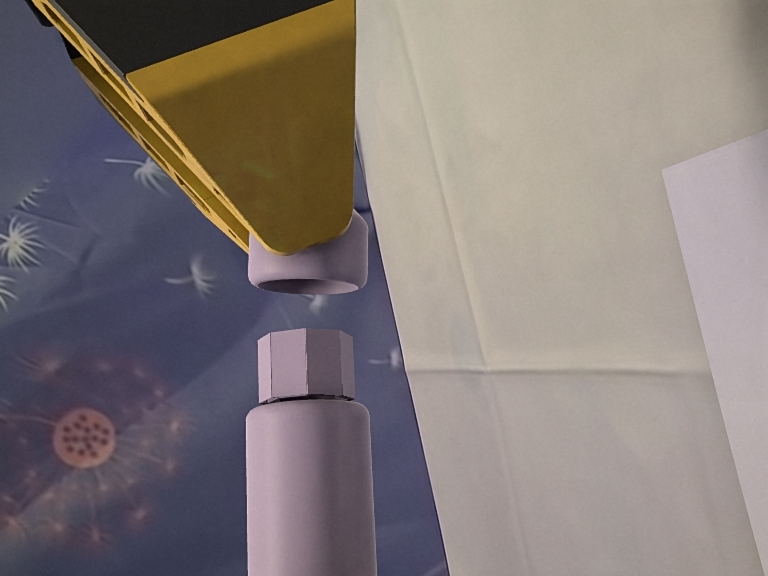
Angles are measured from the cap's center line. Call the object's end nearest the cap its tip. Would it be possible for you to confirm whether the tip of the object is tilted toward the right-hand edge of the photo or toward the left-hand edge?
It is tilted toward the left-hand edge.
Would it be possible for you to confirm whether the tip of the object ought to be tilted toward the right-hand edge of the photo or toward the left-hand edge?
It ought to be tilted toward the right-hand edge.
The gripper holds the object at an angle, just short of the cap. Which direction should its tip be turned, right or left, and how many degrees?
Right, 3 degrees
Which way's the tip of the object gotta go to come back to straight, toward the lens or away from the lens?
Toward
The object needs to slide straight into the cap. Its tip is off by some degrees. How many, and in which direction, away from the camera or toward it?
7 degrees, away from the camera.
